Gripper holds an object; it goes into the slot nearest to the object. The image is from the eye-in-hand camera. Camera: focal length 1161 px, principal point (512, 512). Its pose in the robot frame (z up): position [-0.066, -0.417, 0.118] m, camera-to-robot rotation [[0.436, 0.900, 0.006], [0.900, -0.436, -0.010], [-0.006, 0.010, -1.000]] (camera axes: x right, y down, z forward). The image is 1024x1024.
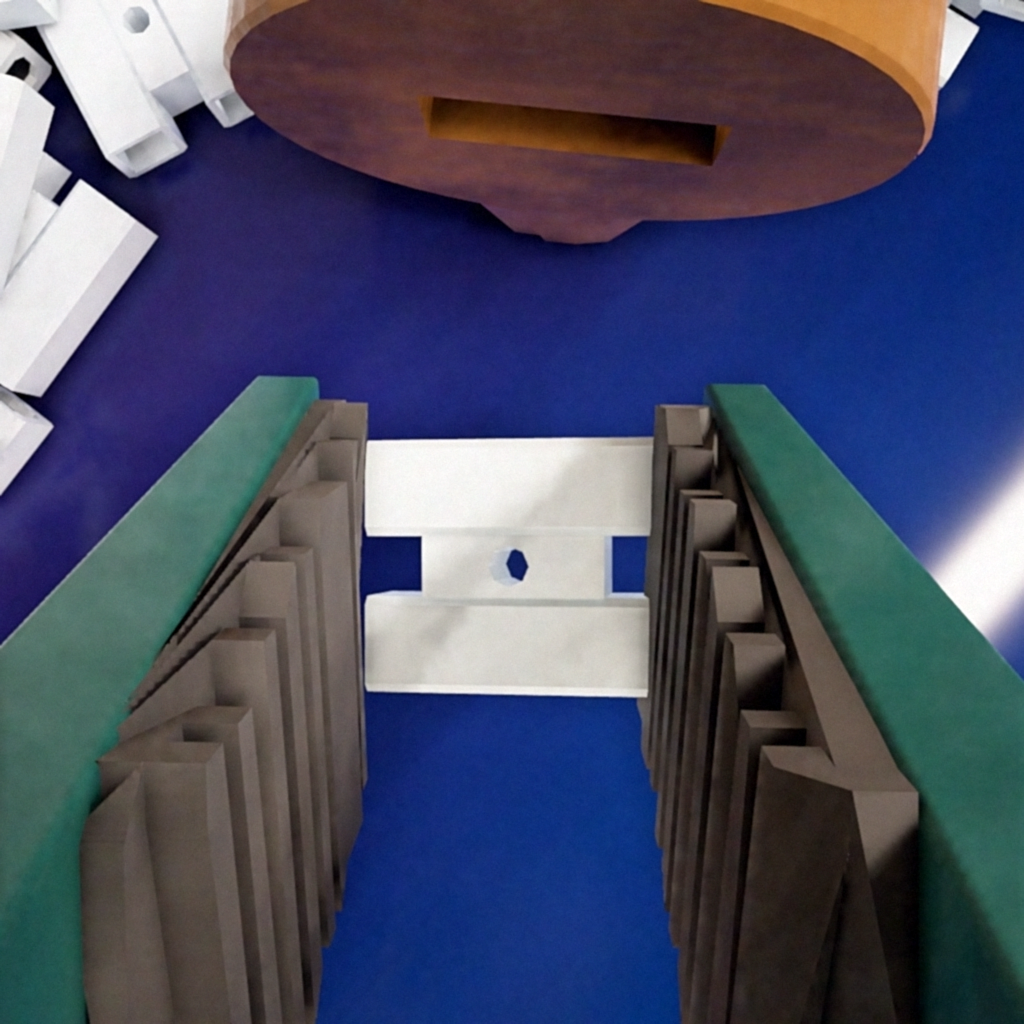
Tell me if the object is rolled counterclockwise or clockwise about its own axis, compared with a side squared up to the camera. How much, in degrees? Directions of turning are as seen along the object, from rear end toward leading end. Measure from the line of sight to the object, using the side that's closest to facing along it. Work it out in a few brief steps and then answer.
Across its leading end, its midline runs from (380, 444) to (658, 441)
Square to the camera, that would run from (376, 443) to (657, 442)
So it's rolled about 9° counterclockwise
Answer: counterclockwise, 9°

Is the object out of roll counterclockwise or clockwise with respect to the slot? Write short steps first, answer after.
Across its leading end, its midline runs from (380, 444) to (658, 441)
Matched to the slot, that would run from (376, 443) to (657, 442)
So it's rolled about 8° counterclockwise
Answer: counterclockwise

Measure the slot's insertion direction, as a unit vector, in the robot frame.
[-0.85, 0.53, 0.00]

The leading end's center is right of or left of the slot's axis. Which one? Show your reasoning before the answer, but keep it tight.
Leading end at (516, 442), slot at (571, 132)
Gap along the axis ≈ 22.3 mm
Pushed straight in, it lands at (550, 130)
Its miss has a component of 21.8 px left
Scale that way ≈ 14.07 px/mm
Offset = 21.8 / 14.07 = 1.5 mm
Answer: left

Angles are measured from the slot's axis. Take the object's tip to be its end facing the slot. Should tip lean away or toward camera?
toward

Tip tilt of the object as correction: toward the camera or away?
As correction, the tip should be tilted 2° toward the camera.

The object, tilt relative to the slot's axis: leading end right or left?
left

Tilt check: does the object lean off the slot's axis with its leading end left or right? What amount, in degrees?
left, 6°

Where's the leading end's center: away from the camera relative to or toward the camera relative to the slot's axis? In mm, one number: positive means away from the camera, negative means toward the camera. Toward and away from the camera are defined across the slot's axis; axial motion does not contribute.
0.0

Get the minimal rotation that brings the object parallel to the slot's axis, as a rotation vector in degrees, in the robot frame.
[1, 1, -6]
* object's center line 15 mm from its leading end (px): (516, 653)
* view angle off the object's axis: 86°
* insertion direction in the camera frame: [0.11, -0.99, -0.01]
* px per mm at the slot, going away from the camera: 4.5
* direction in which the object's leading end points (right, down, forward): [0.00, -1.00, 0.02]
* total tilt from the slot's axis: 6°
